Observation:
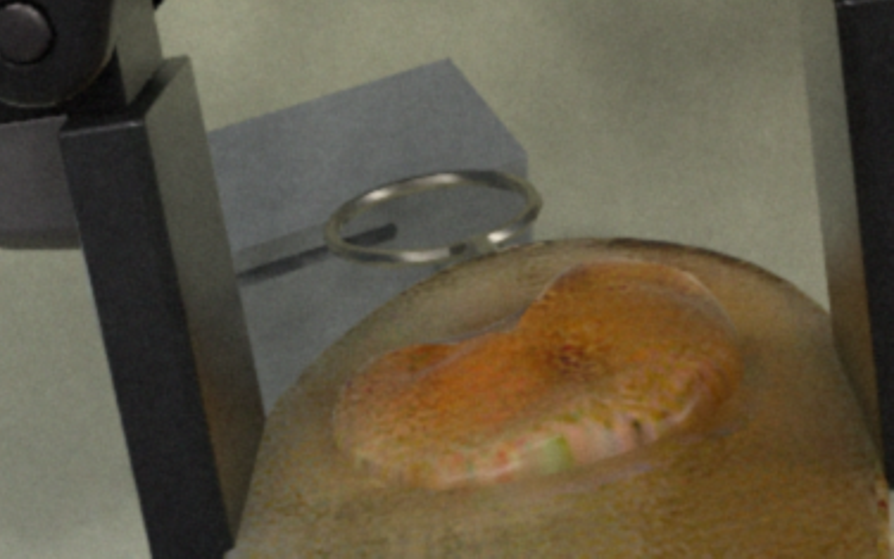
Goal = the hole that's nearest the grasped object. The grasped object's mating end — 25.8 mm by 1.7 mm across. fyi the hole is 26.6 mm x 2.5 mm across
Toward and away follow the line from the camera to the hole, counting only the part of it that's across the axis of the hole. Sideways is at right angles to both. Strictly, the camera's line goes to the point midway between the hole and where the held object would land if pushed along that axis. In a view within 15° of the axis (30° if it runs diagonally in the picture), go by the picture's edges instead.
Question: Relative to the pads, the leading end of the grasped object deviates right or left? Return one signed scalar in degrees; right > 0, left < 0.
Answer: -4
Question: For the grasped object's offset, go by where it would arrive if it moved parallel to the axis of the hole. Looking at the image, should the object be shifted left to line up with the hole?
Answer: Yes
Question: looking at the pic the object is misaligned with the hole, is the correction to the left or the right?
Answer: to the left
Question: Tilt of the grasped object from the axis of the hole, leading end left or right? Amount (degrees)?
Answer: Right, 12°
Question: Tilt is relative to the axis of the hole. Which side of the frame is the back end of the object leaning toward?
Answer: Left
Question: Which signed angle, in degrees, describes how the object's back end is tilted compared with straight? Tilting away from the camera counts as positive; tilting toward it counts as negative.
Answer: -23°
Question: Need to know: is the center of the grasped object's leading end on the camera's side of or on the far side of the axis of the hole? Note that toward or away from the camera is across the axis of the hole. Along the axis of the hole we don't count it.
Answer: Camera's side
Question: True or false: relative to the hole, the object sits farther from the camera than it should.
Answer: False
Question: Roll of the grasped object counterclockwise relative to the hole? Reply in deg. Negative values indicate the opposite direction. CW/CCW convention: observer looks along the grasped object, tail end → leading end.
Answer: 1
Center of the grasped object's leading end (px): (429, 179)
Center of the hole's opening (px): (299, 261)
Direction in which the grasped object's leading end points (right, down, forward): [0.05, -0.34, 0.94]
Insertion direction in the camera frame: [-0.32, -0.53, 0.79]
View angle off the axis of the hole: 40°
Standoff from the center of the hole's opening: 2.7 mm
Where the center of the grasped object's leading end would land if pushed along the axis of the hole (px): (421, 167)
